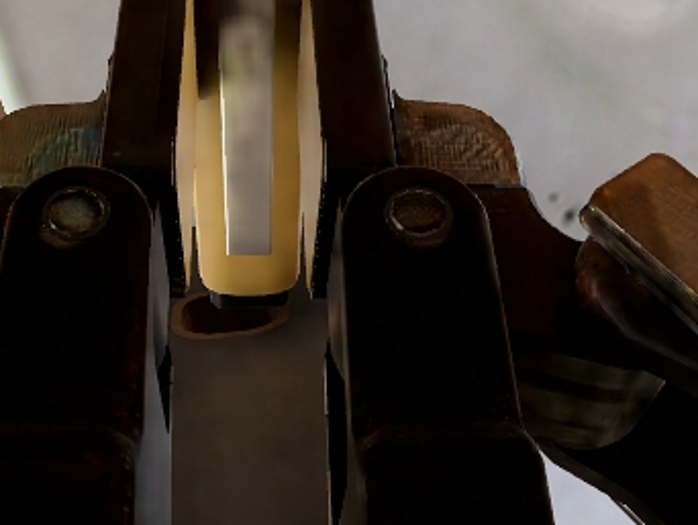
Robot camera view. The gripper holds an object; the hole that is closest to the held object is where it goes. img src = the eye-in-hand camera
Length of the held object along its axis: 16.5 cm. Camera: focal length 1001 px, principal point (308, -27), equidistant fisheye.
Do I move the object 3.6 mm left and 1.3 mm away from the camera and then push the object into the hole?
Not yet. Tilt the object's rear end 7 degrees left and 14 degrees away from the camera, pivoting on its leading end. Then make that move, and guide it straight in.
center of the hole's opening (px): (230, 311)
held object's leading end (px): (249, 294)
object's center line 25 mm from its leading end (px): (248, 185)
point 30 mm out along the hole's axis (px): (191, 155)
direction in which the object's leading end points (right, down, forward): [-0.03, 0.82, 0.58]
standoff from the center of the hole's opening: 3.8 mm
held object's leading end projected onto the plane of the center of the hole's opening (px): (254, 311)
